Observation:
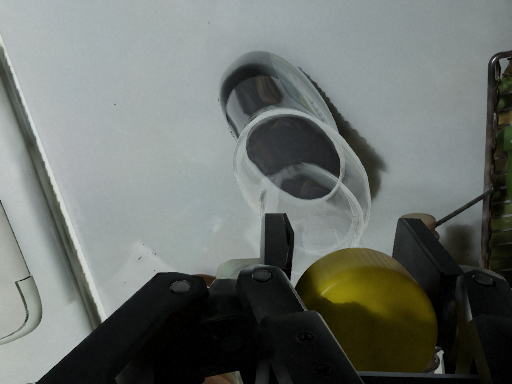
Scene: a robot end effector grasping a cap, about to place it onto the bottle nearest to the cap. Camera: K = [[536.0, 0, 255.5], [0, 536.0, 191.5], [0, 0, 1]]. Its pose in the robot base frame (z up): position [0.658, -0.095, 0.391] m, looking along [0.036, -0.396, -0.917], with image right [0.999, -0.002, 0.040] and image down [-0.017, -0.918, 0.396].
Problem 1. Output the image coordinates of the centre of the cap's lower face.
[354, 309]
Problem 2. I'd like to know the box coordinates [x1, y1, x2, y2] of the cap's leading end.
[289, 247, 418, 369]
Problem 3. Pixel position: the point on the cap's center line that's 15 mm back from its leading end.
[367, 334]
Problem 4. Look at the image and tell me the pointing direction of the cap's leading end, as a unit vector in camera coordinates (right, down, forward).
[-0.03, -0.18, 0.98]
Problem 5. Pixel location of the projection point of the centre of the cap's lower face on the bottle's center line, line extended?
[348, 347]
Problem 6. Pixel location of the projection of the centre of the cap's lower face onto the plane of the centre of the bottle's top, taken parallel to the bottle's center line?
[334, 252]
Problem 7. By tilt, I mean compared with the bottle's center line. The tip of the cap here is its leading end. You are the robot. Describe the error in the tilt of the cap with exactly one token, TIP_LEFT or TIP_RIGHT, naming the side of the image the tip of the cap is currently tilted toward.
TIP_LEFT
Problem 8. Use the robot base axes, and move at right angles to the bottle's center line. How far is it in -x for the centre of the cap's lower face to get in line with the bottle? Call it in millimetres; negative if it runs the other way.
0.8
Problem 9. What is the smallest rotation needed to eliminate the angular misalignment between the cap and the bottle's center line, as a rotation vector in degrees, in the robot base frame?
[13, 0, 0]
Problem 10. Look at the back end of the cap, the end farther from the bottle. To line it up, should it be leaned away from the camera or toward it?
Away
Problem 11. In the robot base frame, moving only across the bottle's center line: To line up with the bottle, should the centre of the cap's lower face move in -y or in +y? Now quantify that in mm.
-y, 12.7 mm
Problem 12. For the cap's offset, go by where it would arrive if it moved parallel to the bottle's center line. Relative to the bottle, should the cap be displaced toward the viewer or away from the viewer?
Away from the viewer
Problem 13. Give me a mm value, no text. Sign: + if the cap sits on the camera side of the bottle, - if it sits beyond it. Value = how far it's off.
11.8
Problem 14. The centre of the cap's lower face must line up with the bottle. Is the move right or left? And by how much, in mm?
Left, 4.7 mm
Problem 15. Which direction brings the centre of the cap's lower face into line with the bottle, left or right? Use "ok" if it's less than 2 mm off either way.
Left
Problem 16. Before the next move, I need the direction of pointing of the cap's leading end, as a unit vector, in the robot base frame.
[0.01, -0.23, -0.97]
